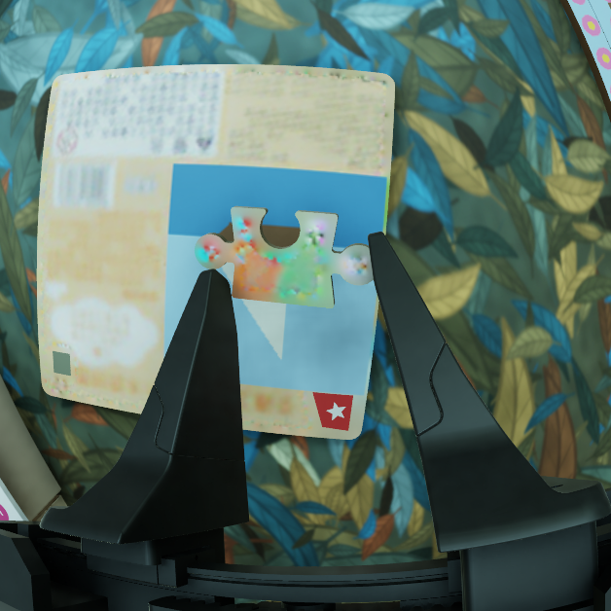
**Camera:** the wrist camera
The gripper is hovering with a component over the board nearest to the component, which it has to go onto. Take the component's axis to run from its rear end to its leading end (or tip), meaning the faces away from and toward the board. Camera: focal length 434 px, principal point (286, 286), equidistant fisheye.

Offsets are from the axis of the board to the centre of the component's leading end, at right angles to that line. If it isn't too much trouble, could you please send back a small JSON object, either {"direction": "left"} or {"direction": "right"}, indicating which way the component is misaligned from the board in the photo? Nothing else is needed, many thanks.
{"direction": "right"}

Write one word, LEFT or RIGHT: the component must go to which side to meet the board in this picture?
LEFT

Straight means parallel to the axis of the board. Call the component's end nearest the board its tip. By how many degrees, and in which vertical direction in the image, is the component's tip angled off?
11° up

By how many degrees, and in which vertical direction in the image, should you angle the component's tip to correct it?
11° down

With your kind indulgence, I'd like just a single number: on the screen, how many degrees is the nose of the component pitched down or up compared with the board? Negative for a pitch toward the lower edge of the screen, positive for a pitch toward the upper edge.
+11°

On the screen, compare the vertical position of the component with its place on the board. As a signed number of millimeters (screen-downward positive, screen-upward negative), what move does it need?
-1 mm

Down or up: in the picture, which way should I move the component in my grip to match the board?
up

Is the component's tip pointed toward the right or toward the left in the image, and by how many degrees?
Toward the right, 8°
